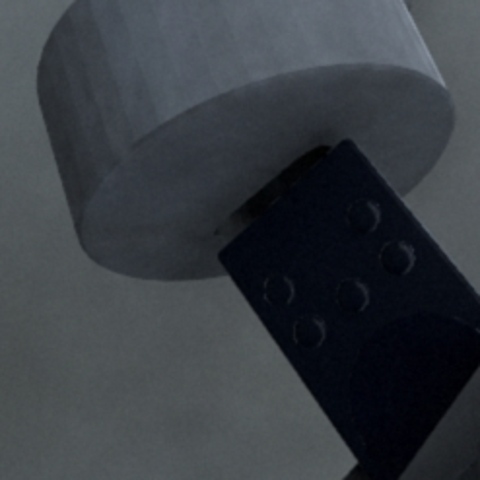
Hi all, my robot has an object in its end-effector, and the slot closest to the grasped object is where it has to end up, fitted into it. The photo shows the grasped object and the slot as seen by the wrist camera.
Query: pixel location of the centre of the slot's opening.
(278, 194)
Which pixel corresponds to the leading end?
(287, 200)
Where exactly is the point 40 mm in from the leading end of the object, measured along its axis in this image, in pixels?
(399, 347)
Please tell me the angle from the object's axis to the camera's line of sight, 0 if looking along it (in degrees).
66°
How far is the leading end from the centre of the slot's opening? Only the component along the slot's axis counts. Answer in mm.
8 mm
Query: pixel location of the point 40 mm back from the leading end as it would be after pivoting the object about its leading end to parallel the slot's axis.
(355, 372)
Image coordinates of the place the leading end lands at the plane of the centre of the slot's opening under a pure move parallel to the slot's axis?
(274, 167)
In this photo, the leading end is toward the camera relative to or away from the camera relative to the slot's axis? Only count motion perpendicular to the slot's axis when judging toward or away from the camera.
toward
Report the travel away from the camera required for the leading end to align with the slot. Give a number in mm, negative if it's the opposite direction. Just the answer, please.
+14
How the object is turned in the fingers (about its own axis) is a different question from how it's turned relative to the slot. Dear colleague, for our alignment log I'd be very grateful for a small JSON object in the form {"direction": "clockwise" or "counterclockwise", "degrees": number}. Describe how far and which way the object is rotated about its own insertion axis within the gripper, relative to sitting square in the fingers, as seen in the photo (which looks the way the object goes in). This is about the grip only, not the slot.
{"direction": "clockwise", "degrees": 18}
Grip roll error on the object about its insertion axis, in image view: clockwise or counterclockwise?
clockwise
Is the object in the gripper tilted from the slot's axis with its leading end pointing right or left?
left
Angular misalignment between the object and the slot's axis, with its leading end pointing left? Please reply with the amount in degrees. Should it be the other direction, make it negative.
+14
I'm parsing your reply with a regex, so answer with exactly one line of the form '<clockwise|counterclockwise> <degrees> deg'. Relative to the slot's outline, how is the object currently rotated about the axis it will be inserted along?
clockwise 19 deg
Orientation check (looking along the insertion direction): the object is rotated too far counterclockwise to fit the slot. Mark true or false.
False
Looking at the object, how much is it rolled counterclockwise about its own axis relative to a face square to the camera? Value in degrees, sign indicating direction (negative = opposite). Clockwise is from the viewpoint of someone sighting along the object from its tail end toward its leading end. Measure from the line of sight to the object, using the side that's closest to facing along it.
+12
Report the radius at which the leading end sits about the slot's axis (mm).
14 mm
